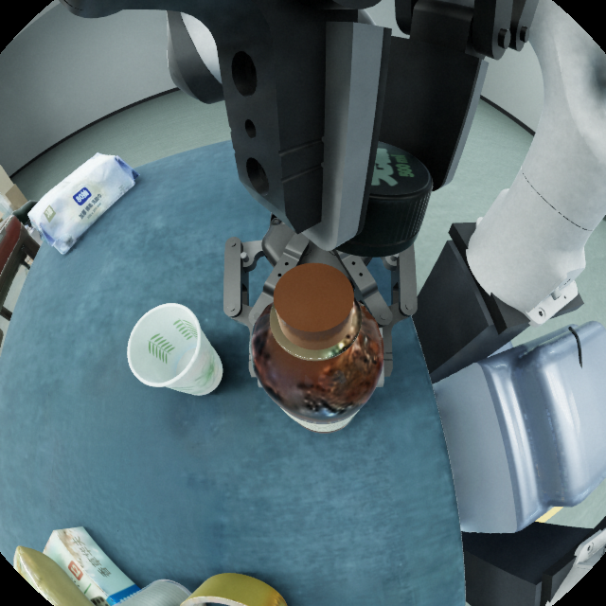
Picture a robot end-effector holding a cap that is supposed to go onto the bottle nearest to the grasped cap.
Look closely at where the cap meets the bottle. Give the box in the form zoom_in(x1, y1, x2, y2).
zoom_in(200, 150, 430, 380)
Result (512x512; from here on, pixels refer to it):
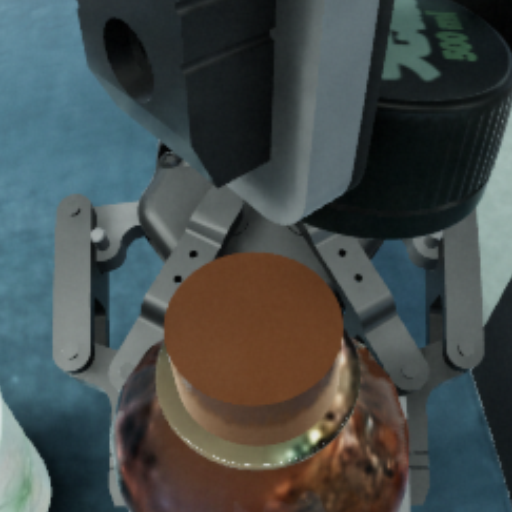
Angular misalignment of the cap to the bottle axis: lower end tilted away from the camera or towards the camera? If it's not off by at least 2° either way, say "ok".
towards
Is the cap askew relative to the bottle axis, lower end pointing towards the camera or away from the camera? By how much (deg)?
3.2° towards
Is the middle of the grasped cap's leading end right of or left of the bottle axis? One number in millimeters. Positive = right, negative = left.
11.7
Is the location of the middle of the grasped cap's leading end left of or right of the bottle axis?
right
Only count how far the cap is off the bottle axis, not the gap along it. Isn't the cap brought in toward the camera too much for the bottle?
No
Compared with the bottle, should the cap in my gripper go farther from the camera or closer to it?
It should go closer to the camera.
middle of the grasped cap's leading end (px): (359, 145)
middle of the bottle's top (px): (253, 322)
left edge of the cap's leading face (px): (228, 133)
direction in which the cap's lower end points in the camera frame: [0.01, 0.55, 0.84]
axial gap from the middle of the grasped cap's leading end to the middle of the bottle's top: 24.1 mm
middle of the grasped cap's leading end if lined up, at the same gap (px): (249, 201)
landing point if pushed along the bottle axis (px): (340, 269)
